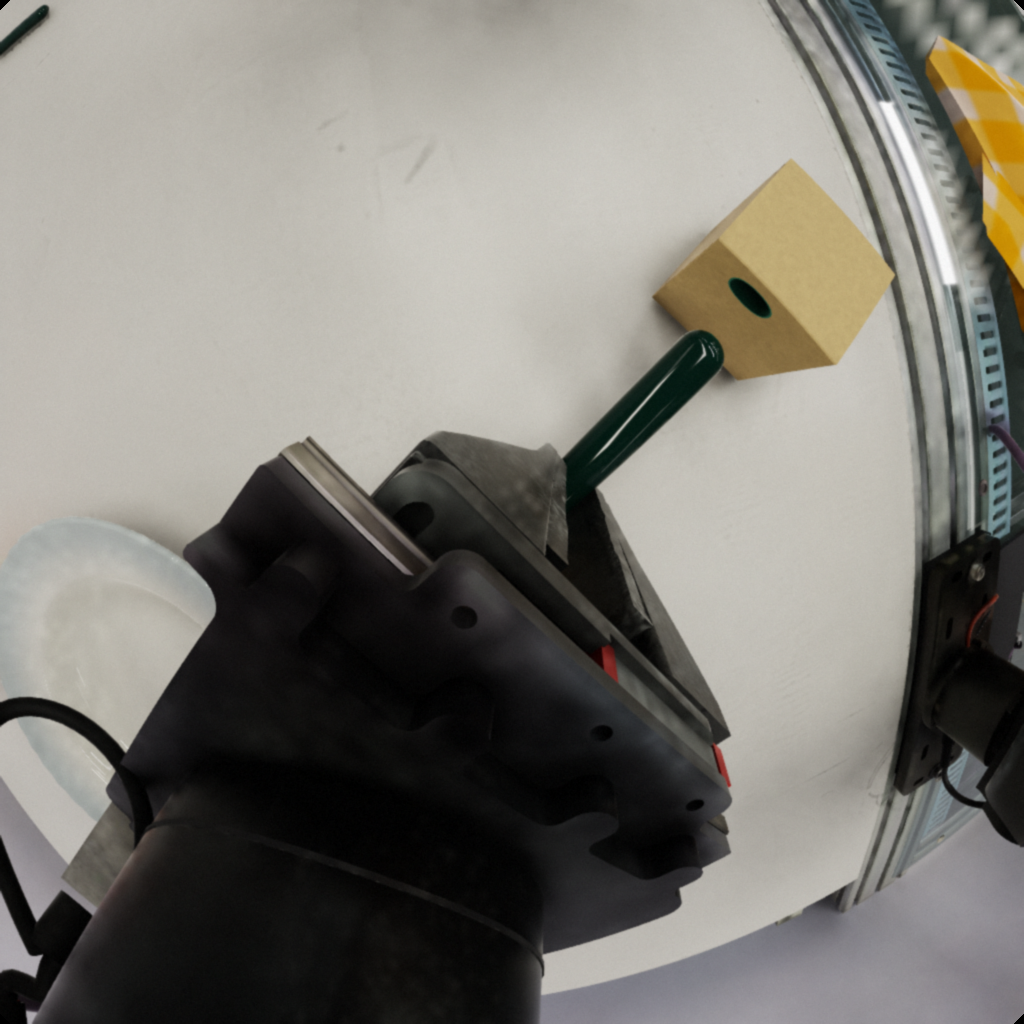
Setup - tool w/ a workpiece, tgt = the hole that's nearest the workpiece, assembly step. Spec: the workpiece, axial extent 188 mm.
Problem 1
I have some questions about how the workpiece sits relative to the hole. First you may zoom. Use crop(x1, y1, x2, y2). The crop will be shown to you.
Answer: crop(550, 210, 860, 520)
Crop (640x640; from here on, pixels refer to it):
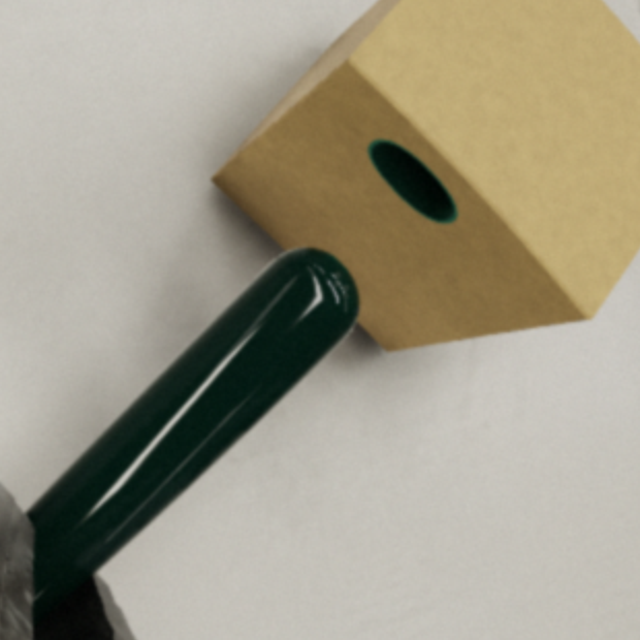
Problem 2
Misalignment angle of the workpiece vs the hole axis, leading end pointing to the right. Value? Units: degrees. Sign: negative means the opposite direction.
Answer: 5
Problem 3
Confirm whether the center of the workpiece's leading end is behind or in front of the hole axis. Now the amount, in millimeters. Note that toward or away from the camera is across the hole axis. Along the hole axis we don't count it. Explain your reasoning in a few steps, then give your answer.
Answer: Leading end at [340, 268], hole at [412, 182]
Gap along the axis ≈ 20.0 mm
Pushed straight in, it lands at [418, 173]
Its miss has a component of 10.0 px toward the viewer
Scale that way ≈ 3.27 px/mm
Offset = 10.0 / 3.27 = 3.1 mm
Answer: in front, 3.1 mm
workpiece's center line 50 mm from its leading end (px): [84, 518]
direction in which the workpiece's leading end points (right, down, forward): [0.71, -0.69, -0.15]
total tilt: 5 degrees
